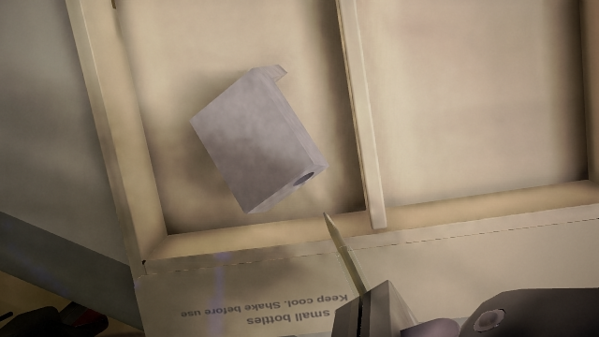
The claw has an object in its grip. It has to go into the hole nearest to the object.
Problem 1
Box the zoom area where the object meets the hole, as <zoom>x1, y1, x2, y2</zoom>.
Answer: <zoom>280, 140, 450, 310</zoom>
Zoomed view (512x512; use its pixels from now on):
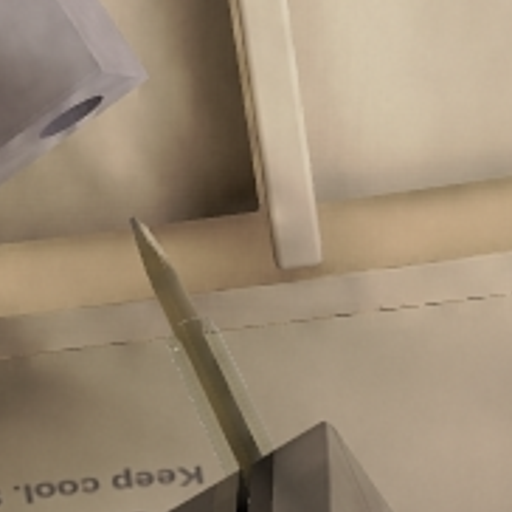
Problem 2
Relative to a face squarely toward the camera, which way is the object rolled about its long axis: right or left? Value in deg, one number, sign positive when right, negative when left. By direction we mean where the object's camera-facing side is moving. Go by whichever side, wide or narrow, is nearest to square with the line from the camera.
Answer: -18
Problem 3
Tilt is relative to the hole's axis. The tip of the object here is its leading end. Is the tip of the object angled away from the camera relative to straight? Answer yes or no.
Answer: yes
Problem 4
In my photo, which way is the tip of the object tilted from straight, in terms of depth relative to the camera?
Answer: Away from the camera
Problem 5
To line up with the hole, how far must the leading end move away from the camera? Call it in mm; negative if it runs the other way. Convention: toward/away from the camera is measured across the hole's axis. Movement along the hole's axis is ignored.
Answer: 0
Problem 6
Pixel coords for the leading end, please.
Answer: (137, 222)
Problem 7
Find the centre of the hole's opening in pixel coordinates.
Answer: (71, 117)
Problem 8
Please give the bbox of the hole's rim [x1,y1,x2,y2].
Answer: [39, 95, 103, 138]
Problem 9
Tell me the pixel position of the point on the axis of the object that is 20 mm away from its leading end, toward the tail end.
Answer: (220, 396)
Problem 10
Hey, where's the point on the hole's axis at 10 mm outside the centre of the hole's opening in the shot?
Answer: (126, 204)
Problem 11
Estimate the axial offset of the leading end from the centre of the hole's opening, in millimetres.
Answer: 12 mm
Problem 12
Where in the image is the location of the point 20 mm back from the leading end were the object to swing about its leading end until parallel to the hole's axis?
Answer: (254, 406)
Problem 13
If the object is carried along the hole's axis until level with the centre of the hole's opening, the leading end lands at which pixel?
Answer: (71, 117)
